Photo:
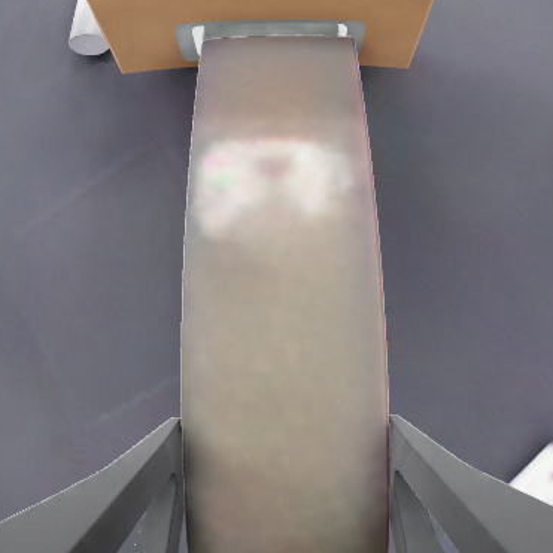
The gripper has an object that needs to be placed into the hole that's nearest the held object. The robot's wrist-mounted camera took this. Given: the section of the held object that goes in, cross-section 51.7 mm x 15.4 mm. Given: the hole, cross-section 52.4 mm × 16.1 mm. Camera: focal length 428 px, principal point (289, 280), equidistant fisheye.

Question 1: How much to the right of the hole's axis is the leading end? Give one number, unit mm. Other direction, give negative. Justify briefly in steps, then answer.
Leading end at (278, 48), hole at (269, 39)
Gap along the axis ≈ 2.6 mm
Pushed straight in, it lands at (278, 42)
Its miss has a component of 9.0 px right
Scale that way ≈ 2.88 px/mm
Offset = 9.0 / 2.88 = 3.1 mm
Answer: 3.1
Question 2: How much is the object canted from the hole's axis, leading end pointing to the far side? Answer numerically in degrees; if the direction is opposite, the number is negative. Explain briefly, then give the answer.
Leading end at (278, 48)
50 mm back along its center line: (279, 171)
If it were straight, that would be at (277, 172)
The difference has a component of 1.4 px to the near side
At about 1.53 px/mm, that's 1.4 / 1.53 = 0.9 mm
Its tail end leans asin(0.9 / 50) = 1° that way, so its leading end points to the far side
Answer: 1
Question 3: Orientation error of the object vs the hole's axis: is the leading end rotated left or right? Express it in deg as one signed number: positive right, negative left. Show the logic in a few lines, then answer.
Leading end at (278, 48)
50 mm back along its center line: (279, 171)
If it were straight, that would be at (277, 172)
The difference has a component of 2.1 px right
At about 3.43 px/mm, that's 2.1 / 3.43 = 0.6 mm
Its tail end leans asin(0.6 / 50) = 1° that way, so its leading end points left
Answer: -1
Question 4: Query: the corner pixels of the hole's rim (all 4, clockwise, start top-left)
(191, 27), (347, 24), (342, 55), (198, 57)
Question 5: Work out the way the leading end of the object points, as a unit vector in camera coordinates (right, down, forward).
[-0.02, -0.97, 0.23]
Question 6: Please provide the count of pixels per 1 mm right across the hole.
2.9
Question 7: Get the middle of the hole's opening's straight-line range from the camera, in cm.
15.6 cm
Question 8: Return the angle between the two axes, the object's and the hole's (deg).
1°
